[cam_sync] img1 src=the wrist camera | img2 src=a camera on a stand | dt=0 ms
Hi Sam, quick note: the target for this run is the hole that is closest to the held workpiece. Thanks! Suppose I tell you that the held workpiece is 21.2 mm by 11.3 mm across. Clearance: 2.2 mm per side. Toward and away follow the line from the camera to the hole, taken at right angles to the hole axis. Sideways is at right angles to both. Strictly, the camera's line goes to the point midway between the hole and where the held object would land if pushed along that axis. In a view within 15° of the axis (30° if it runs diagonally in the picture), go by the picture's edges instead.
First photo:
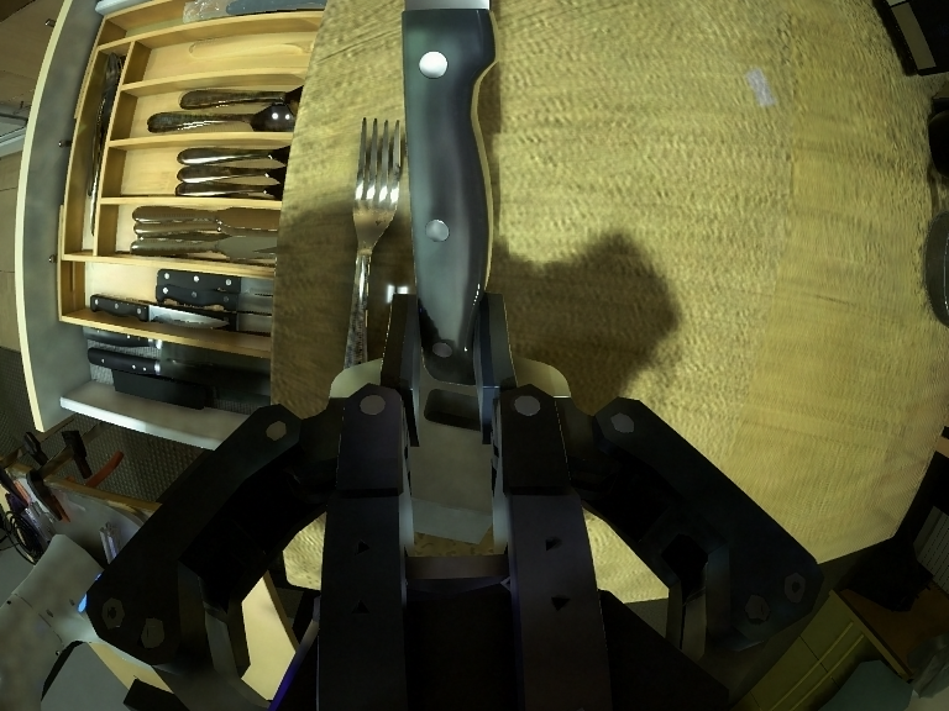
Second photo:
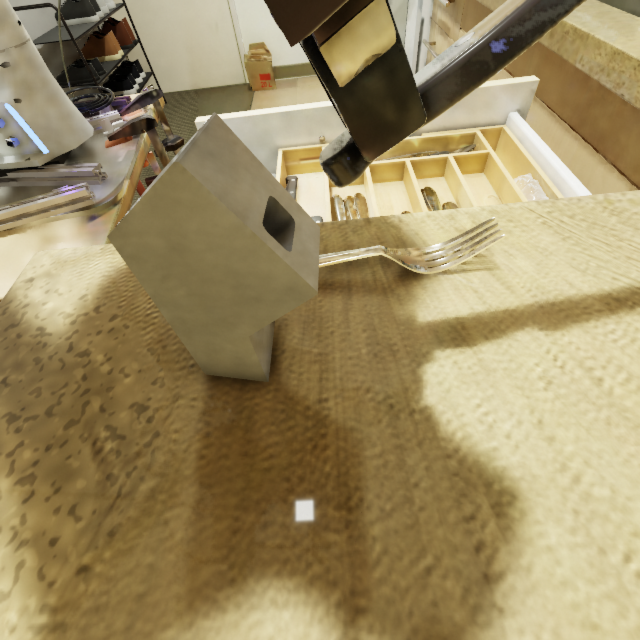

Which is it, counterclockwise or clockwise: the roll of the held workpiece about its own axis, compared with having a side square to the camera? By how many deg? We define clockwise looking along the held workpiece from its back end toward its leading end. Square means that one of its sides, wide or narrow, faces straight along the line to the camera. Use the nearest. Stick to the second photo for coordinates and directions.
16° counterclockwise
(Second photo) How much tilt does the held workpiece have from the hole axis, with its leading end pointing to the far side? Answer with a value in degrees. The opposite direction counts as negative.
-9
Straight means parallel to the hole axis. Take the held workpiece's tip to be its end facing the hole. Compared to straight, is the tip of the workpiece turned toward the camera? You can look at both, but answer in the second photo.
Yes
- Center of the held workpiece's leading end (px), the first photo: (458, 375)
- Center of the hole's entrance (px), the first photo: (458, 409)
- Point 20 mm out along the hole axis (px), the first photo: (464, 378)
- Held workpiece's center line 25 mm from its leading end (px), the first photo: (457, 316)
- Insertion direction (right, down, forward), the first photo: [-0.14, 0.64, 0.75]
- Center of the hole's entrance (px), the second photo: (280, 222)
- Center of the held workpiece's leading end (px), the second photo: (326, 173)
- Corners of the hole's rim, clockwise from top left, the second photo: (269, 192), (295, 220), (291, 255), (260, 225)
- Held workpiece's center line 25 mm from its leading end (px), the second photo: (387, 126)
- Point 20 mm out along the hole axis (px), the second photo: (320, 191)
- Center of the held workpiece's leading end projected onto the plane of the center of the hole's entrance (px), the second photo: (275, 214)
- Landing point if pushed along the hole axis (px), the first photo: (451, 414)
